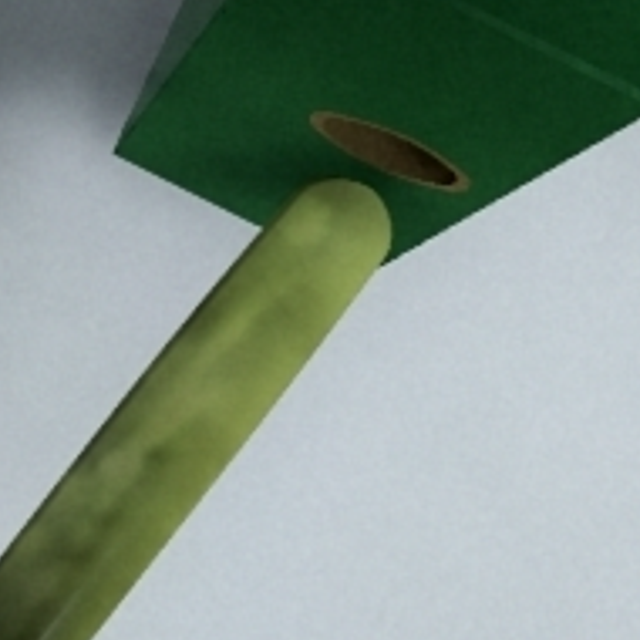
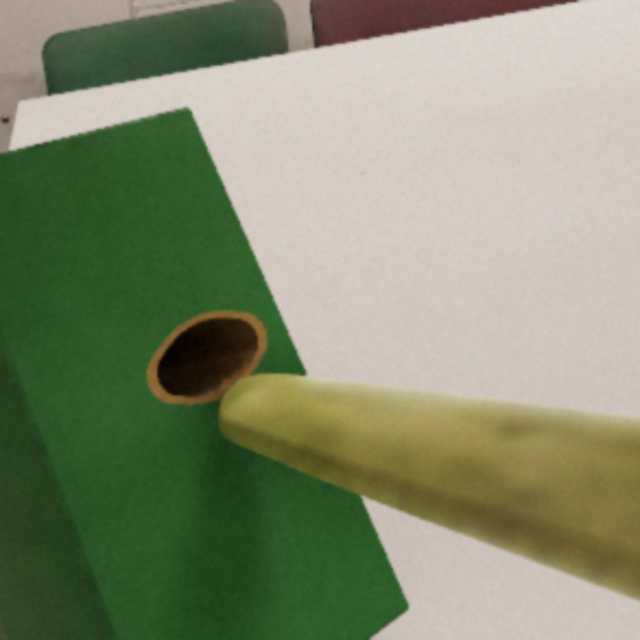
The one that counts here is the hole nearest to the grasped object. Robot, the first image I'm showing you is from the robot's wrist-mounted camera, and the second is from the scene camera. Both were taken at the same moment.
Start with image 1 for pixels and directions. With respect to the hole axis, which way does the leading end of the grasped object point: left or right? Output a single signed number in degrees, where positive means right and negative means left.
14
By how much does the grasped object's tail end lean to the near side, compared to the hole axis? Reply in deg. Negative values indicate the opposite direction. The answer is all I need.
-2
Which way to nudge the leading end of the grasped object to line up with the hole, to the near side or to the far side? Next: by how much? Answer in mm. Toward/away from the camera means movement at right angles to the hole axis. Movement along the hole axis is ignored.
6.8 mm to the near side
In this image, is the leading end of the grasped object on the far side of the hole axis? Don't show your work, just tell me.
yes
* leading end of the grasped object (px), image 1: [362, 195]
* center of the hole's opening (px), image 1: [389, 151]
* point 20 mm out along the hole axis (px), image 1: [319, 311]
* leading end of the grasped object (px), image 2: [251, 404]
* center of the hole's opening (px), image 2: [209, 356]
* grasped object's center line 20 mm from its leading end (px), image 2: [356, 429]
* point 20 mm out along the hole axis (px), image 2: [325, 331]
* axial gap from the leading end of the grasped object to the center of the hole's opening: 2.9 mm
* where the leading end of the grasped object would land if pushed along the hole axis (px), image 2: [237, 405]
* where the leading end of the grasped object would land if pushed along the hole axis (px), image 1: [372, 173]
